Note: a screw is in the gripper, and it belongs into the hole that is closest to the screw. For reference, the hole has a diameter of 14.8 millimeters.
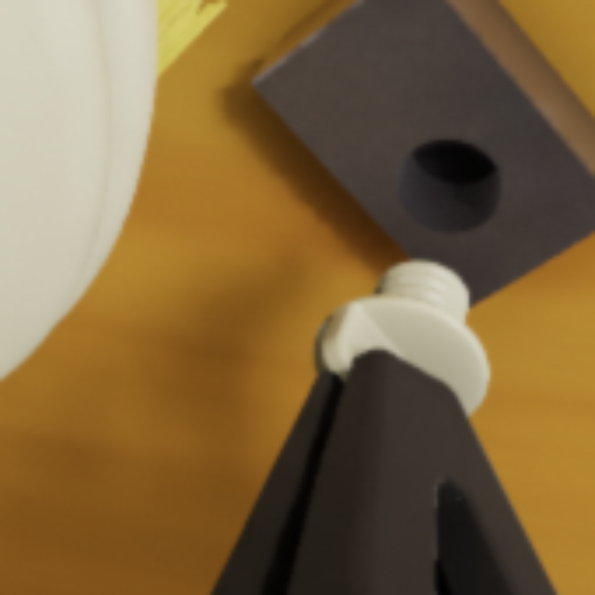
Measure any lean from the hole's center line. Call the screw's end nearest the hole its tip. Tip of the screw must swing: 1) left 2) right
1
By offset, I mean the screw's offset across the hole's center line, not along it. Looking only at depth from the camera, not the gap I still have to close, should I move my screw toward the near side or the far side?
Toward the near side.
